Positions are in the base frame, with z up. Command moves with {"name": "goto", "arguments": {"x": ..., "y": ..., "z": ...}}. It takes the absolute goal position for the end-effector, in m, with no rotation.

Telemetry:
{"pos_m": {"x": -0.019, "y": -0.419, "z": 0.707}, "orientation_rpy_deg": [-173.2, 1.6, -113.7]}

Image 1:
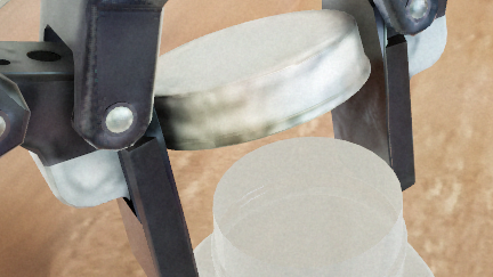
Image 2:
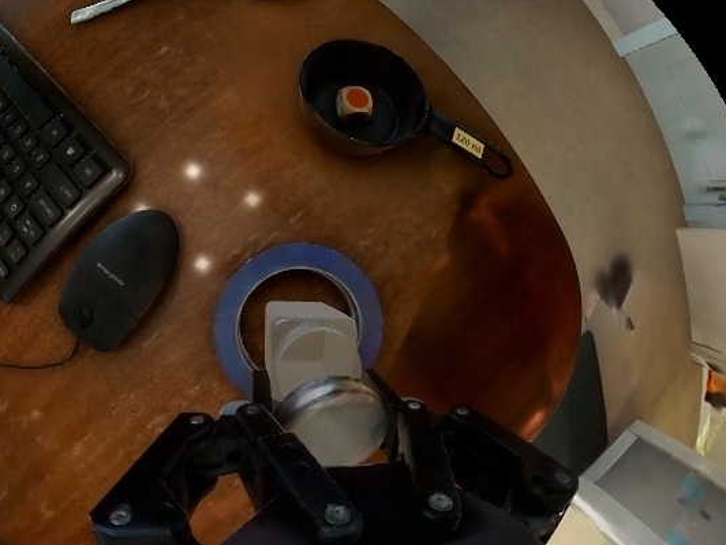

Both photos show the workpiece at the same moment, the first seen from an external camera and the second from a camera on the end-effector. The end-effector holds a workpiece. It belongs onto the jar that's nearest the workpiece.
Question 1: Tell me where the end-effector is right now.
{"x": -0.019, "y": -0.419, "z": 0.707}
